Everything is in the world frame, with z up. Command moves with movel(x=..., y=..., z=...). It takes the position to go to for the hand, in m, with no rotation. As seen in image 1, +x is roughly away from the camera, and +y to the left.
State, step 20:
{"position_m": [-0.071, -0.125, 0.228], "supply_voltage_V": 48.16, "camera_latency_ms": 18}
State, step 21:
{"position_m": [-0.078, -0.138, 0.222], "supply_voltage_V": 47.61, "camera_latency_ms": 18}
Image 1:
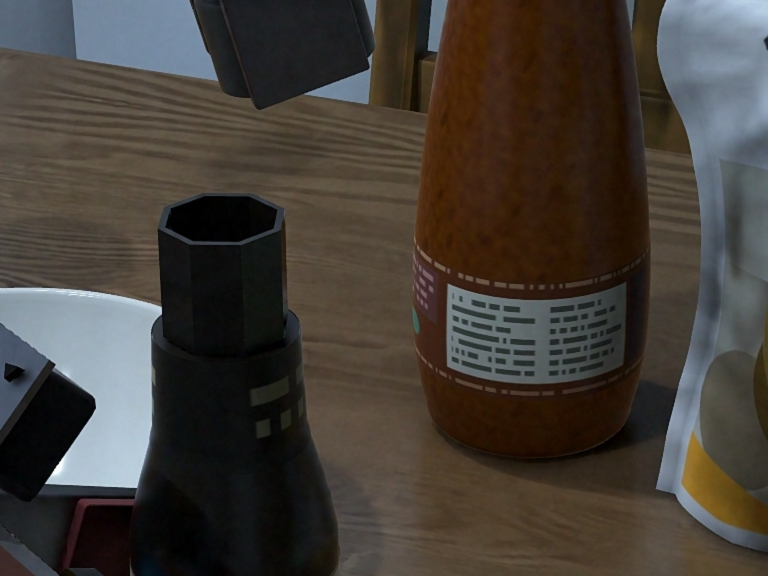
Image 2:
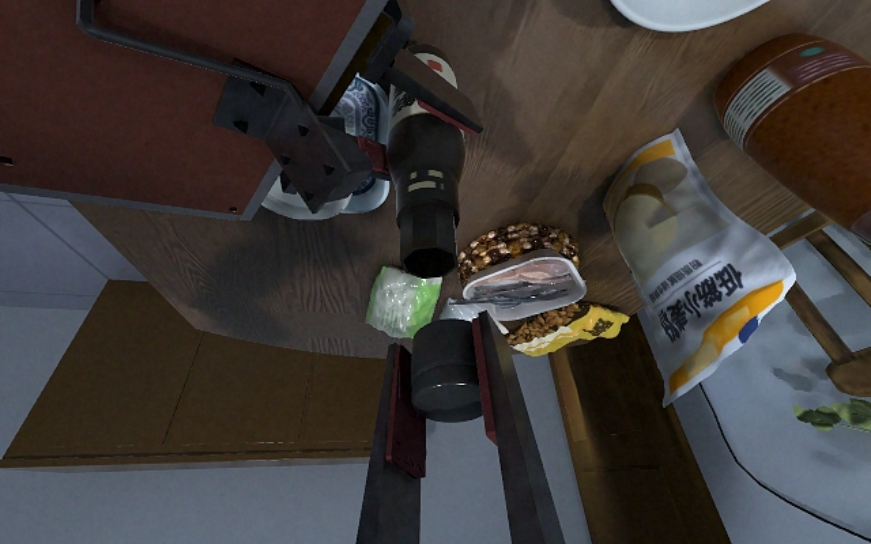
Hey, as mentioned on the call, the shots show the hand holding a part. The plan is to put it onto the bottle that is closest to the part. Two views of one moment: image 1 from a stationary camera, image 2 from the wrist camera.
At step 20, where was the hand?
[-0.071, -0.125, 0.228]
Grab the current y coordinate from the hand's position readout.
-0.138
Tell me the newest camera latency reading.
18 ms
